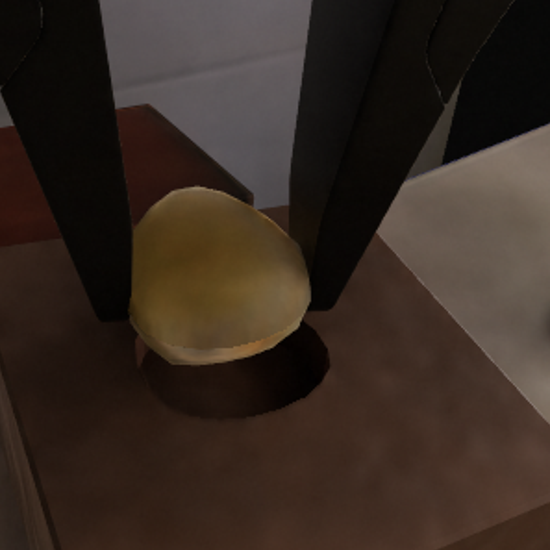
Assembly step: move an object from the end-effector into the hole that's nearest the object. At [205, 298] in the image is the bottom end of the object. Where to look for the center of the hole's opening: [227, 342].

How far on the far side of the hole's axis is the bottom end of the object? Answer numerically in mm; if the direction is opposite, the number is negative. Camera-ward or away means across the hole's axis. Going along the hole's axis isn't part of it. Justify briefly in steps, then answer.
Leading end at [205, 298], hole at [227, 342]
Gap along the axis ≈ 6.6 mm
Pushed straight in, it lands at [202, 334]
Its miss has a component of 6.7 px away from the camera
Scale that way ≈ 4.6 px/mm
Offset = 6.7 / 4.6 = 1.5 mm
=> 1.5
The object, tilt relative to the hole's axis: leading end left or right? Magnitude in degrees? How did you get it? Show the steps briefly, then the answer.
Leading end at [205, 298]
10 mm back along its center line: [210, 245]
If it were straight, that would be at [209, 239]
The difference has a component of 1.7 px right
At about 7.7 px/mm, that's 1.7 / 7.7 = 0.2 mm
Its back end leans asin(0.2 / 10) = 1° that way, so its leading end points left
=> 1° left
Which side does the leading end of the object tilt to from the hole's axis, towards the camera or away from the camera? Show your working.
If it were straight, the object would be seen about 52° from end-on
It's seen about 44° from end-on
Its back end leans 52 - 44 = 8° towards the camera, so its leading end points away from the camera
=> away
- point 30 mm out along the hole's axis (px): [244, 160]
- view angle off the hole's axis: 49°
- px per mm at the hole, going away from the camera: 4.6
